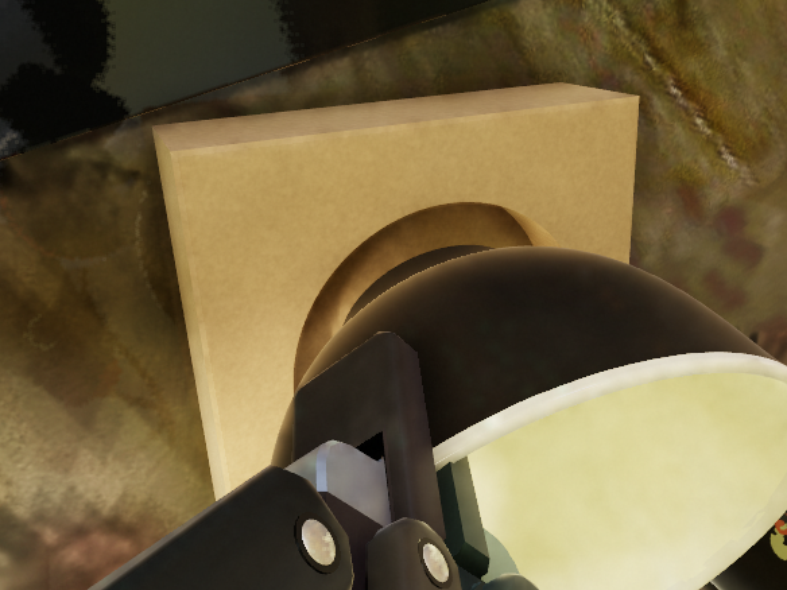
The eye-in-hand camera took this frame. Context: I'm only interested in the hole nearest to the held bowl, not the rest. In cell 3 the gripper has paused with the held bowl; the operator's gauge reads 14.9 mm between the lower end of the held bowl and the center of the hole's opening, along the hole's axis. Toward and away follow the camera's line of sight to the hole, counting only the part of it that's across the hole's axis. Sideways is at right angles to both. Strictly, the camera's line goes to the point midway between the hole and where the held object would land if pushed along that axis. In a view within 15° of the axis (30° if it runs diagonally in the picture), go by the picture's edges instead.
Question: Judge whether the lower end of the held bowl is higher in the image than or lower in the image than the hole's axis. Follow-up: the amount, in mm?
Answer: higher, 5 mm

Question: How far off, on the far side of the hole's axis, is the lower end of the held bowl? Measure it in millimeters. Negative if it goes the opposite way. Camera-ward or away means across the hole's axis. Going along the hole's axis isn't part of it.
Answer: -21

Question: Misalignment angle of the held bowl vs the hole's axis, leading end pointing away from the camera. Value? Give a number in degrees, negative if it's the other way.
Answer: -15

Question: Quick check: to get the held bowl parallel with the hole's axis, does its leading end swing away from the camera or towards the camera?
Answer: away

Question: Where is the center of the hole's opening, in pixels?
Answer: [450, 359]

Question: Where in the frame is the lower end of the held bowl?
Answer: [438, 325]

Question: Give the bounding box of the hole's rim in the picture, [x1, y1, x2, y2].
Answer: [293, 203, 583, 499]

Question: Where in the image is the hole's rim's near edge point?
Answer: [341, 262]

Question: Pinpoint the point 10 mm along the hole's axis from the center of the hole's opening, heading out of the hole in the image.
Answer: [466, 374]

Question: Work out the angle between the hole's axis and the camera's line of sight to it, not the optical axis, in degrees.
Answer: 36°

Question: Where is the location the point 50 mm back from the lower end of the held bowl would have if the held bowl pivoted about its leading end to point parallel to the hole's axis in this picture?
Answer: [546, 419]

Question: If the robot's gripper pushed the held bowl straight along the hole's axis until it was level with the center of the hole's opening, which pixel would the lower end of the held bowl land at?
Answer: [414, 304]

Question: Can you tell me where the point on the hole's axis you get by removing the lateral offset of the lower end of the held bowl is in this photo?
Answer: [474, 382]
